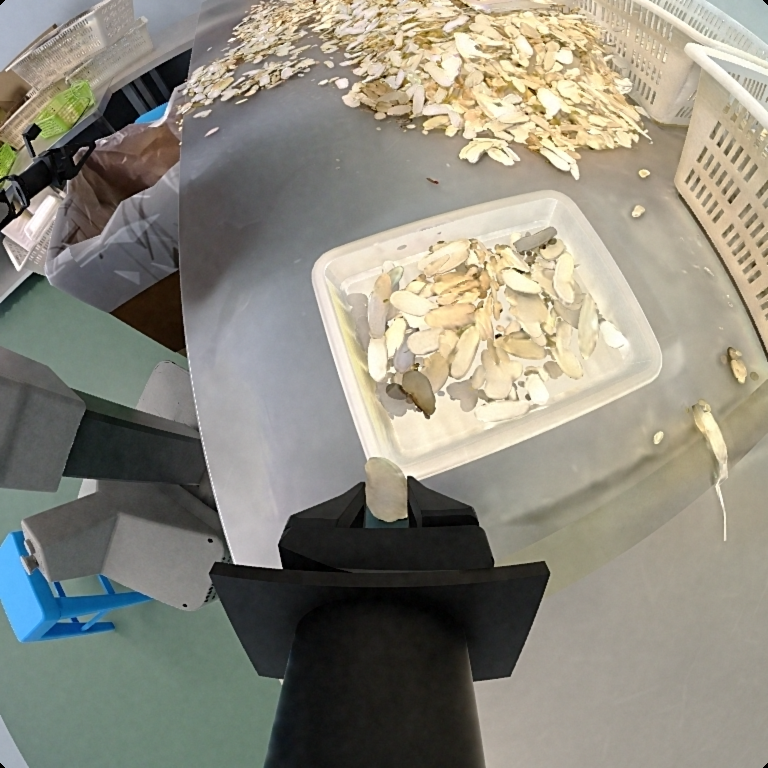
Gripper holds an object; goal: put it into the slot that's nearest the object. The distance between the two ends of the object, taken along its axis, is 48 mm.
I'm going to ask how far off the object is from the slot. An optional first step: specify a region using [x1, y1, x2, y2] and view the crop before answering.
[330, 420, 460, 550]
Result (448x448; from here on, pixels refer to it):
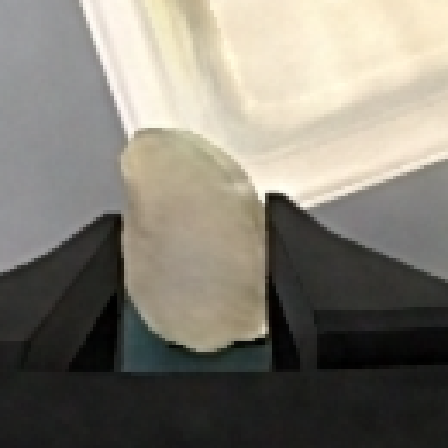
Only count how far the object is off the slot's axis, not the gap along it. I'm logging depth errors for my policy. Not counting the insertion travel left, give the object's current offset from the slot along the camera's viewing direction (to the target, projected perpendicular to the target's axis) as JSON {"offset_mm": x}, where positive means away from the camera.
{"offset_mm": -2.4}
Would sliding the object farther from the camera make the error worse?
No
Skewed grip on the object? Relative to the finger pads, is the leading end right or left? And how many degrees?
Right, 7°
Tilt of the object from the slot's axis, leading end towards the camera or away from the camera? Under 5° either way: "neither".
Away
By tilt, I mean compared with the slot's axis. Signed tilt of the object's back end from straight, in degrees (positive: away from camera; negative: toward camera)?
-12°
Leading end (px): [214, 348]
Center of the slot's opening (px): [245, 339]
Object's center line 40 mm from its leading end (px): [177, 167]
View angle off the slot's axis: 56°
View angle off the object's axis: 44°
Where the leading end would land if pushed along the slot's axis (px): [215, 352]
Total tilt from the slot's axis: 12°
